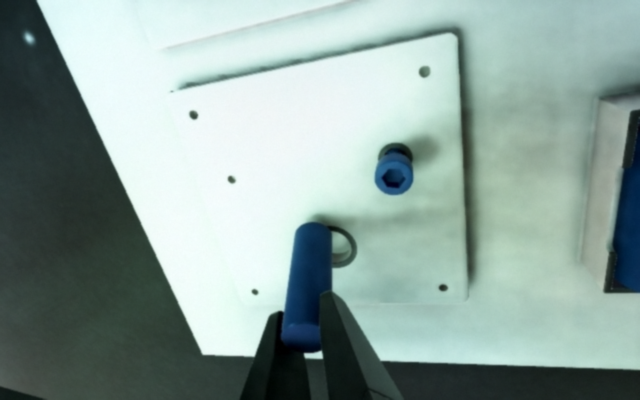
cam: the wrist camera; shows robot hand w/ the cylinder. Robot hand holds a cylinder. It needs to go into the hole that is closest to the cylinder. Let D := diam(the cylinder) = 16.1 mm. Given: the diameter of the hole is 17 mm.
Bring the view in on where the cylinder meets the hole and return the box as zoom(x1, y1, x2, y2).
zoom(170, 170, 390, 390)
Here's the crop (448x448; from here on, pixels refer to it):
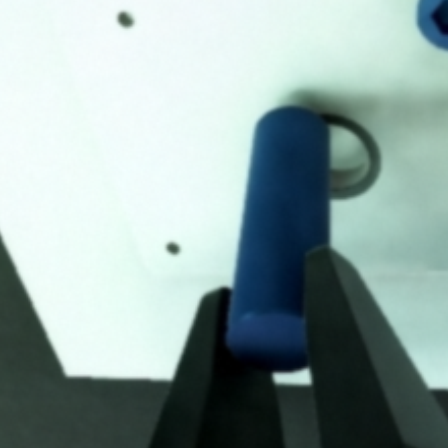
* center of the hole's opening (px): (330, 158)
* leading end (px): (292, 134)
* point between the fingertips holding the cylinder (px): (274, 281)
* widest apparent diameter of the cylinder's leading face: 77 px
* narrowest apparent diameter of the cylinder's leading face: 59 px
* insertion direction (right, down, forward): [0.21, -0.44, 0.87]
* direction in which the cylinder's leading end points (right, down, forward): [0.03, -0.57, 0.82]
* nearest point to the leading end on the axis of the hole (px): (326, 170)
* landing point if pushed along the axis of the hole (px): (297, 123)
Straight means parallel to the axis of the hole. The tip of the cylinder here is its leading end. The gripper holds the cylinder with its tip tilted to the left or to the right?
The tip is tilted to the left.
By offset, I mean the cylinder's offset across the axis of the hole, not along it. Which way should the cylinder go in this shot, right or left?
It should go right.
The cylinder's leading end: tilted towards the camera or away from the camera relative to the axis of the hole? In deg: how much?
towards, 5°
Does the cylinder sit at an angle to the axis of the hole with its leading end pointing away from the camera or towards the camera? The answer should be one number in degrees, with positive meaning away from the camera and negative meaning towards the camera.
-5
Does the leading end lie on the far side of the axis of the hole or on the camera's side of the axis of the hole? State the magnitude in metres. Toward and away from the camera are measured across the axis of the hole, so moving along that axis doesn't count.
camera's side, 0.005 m
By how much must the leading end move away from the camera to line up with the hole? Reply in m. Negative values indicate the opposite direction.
0.005
